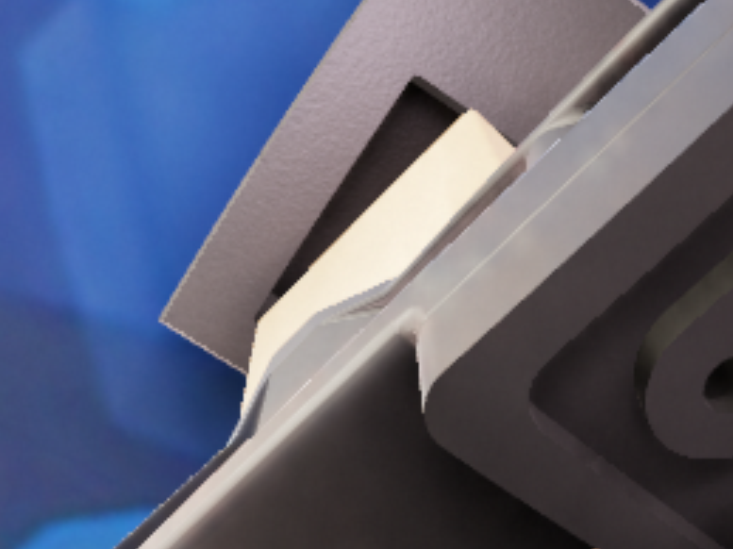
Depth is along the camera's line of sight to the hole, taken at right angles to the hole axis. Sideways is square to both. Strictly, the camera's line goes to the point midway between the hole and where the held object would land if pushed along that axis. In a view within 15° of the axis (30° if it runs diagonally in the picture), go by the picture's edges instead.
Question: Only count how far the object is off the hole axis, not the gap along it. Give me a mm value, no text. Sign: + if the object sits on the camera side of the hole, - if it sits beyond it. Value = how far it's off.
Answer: -4
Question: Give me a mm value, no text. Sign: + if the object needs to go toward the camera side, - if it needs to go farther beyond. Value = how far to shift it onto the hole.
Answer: 4
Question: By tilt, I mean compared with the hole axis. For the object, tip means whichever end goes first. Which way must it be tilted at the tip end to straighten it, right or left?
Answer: left
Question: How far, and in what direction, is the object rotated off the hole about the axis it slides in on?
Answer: 9 degrees clockwise
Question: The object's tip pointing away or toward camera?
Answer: toward
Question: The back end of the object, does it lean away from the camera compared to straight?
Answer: Yes
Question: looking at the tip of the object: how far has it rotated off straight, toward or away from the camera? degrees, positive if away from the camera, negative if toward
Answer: -11°
